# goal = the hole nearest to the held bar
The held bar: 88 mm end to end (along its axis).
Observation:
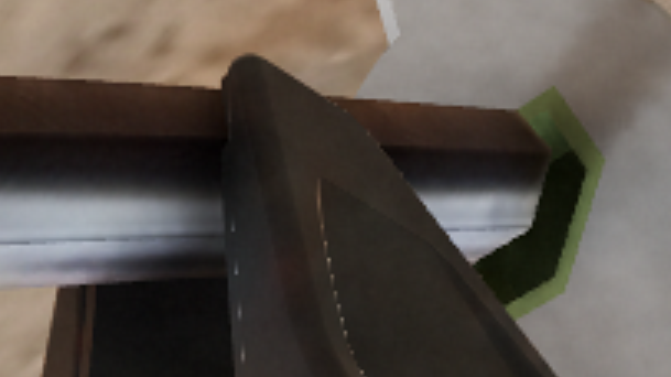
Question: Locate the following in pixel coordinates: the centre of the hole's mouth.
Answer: (511, 216)
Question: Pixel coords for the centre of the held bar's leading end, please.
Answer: (500, 187)
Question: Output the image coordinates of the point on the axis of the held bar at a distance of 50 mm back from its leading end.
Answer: (132, 191)
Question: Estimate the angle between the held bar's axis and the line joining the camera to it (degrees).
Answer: 31°
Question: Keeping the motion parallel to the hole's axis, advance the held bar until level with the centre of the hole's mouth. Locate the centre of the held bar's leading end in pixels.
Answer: (514, 190)
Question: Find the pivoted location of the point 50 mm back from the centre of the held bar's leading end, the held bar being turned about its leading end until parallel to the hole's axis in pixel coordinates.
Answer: (92, 93)
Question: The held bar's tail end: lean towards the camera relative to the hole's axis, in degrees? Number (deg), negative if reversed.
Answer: 6
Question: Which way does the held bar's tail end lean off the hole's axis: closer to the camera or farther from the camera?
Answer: Closer
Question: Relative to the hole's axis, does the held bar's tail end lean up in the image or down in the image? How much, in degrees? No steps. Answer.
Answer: Down, 7°
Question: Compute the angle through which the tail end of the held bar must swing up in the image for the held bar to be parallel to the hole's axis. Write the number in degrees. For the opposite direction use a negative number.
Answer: 7
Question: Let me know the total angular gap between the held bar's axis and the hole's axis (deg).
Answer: 10°
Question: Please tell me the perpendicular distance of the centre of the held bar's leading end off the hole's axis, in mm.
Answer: 2.5 mm
